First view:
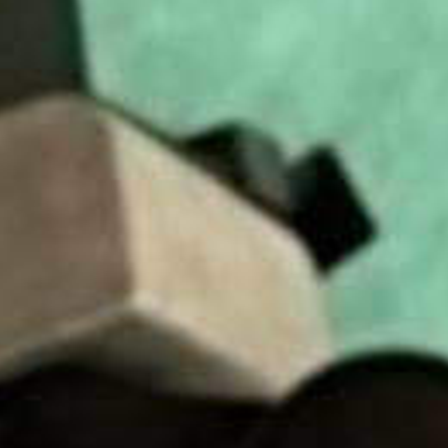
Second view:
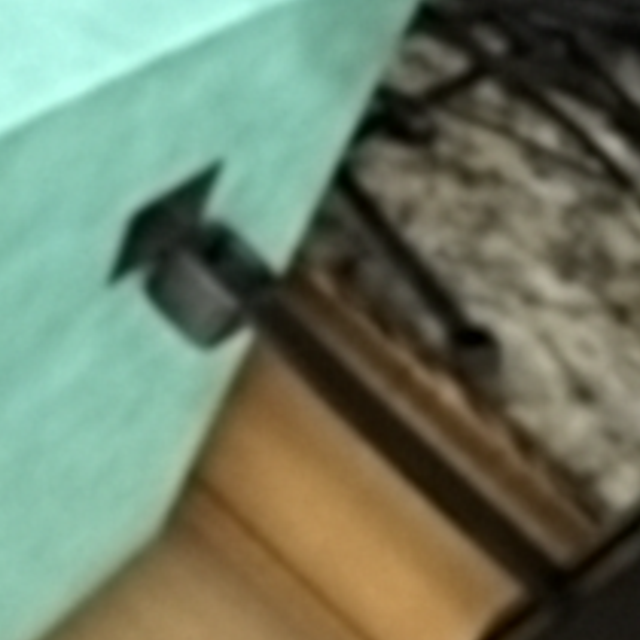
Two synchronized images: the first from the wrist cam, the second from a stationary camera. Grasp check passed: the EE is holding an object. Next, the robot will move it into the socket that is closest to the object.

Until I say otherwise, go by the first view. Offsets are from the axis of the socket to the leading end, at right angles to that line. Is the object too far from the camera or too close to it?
Too far from the camera, by 3 mm.
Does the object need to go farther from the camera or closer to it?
Closer to the camera, by 3 mm.
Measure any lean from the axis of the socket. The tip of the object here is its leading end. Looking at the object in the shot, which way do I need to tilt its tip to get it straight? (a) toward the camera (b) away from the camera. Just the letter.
b
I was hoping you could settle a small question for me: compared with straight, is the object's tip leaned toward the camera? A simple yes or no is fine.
Yes
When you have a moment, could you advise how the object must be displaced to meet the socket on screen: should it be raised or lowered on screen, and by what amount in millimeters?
Lowered, 1 mm
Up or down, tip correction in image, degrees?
Up 2.8°
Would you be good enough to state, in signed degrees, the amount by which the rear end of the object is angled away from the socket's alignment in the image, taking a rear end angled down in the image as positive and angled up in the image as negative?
-2.8°
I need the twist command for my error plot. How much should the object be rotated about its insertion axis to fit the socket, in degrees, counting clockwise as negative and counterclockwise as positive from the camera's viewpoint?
15.6°
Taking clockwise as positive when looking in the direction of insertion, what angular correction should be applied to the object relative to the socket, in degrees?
-15.6°
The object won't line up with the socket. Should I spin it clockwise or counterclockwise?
Spin it 15.6° counterclockwise.
